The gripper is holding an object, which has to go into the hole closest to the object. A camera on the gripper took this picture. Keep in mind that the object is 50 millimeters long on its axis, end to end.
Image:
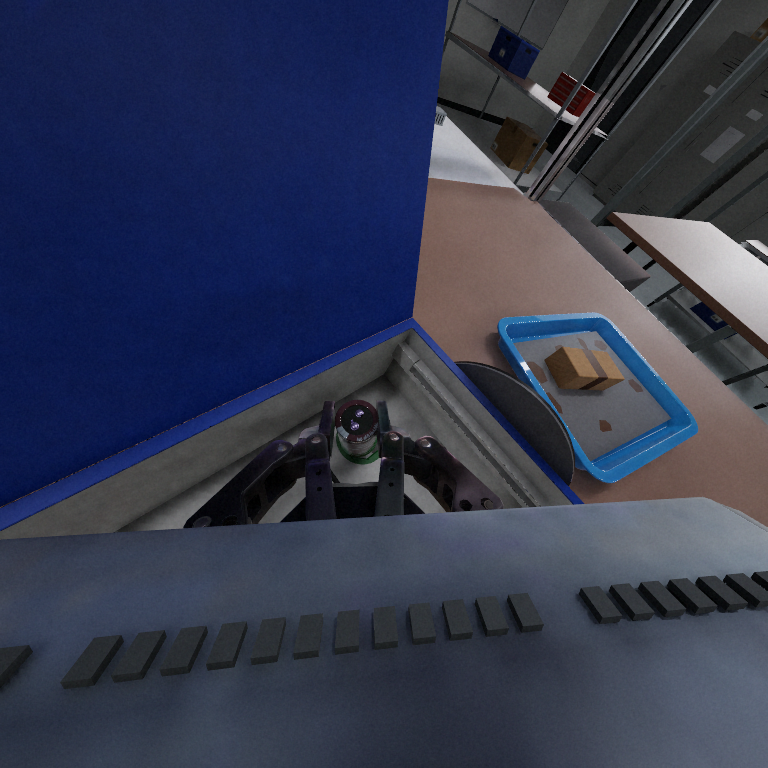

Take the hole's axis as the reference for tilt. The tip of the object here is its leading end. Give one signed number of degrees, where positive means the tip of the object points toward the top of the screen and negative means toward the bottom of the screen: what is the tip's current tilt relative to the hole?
3
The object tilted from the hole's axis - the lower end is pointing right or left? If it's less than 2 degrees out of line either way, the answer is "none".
Right
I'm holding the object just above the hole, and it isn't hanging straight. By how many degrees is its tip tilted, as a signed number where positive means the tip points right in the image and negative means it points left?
15°
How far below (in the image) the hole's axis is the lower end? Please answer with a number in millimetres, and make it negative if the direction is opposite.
+3
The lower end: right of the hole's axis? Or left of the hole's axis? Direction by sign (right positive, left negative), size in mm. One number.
-4
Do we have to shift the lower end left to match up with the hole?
No
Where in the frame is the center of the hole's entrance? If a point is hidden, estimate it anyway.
[361, 438]
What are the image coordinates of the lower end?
[358, 439]
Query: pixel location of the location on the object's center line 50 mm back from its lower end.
[356, 417]
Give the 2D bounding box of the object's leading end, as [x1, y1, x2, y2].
[340, 421, 376, 457]
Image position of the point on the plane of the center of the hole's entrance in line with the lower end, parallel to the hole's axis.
[357, 441]
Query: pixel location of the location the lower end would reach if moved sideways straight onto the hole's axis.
[363, 436]
